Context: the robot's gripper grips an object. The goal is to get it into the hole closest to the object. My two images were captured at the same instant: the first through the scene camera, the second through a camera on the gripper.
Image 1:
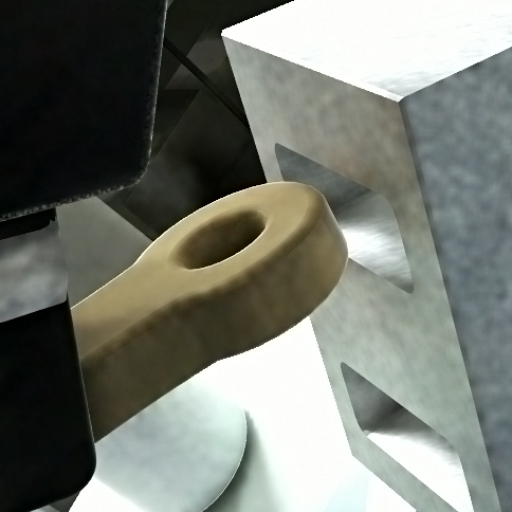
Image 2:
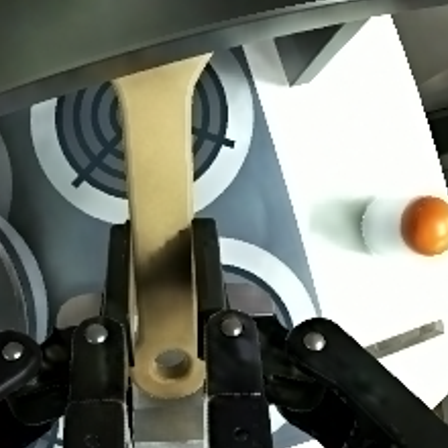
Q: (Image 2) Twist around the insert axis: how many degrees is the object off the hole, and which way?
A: 5°, counterclockwise

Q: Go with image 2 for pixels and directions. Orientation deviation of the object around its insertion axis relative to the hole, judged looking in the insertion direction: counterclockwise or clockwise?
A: counterclockwise

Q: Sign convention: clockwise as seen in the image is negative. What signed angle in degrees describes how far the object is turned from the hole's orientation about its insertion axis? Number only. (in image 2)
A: 5

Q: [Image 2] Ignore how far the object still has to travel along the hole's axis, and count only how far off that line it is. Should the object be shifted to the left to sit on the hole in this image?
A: No

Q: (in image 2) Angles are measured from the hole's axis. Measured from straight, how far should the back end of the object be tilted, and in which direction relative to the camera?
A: 8°, toward the camera

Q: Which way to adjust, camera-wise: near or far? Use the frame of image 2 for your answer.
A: Far.
